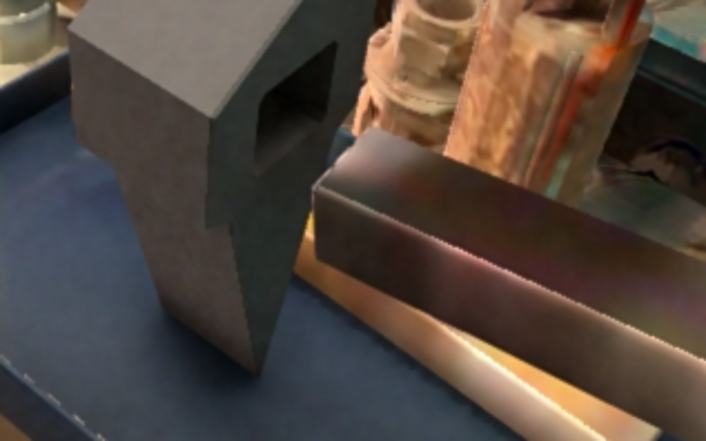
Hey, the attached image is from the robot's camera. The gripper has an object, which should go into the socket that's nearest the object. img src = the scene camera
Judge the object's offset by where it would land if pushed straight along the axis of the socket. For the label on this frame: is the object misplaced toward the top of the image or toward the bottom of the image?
Bottom

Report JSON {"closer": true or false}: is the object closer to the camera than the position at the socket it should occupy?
{"closer": false}

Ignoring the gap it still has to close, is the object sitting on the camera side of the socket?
No

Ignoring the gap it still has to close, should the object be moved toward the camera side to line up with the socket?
Yes

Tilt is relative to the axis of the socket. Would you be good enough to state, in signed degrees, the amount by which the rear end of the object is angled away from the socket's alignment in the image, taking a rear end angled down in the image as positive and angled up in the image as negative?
-7°

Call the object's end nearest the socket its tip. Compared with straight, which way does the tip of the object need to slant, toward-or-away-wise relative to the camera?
Toward the camera

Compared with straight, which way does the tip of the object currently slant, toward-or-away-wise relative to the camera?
Away from the camera

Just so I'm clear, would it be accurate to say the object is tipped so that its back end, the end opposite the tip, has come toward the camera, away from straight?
Yes
